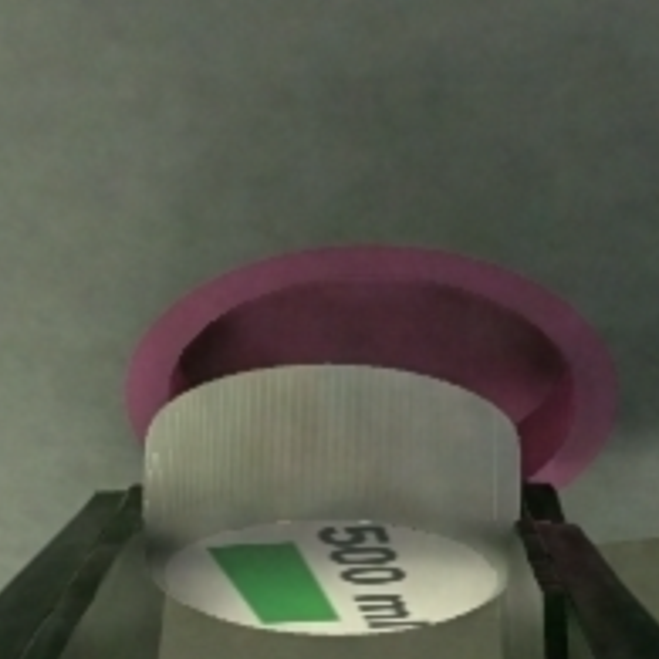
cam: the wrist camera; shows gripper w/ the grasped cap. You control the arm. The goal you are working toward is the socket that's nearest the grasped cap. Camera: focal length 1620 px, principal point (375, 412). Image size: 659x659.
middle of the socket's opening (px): (372, 411)
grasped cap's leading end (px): (333, 449)
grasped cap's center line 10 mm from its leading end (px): (331, 556)
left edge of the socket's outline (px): (167, 408)
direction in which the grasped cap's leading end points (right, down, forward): [0.00, -0.90, 0.43]
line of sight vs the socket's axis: 53°
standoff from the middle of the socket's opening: 6 mm
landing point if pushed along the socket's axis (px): (334, 394)
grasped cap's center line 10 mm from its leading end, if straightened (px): (330, 546)

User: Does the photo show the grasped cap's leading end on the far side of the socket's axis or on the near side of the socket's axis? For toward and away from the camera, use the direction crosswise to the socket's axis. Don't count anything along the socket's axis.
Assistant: near side

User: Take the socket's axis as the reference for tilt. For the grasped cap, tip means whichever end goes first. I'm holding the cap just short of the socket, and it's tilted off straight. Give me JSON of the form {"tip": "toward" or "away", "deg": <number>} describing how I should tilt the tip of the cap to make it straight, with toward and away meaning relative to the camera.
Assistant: {"tip": "away", "deg": 11}
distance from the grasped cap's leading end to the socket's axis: 4 mm
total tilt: 11°
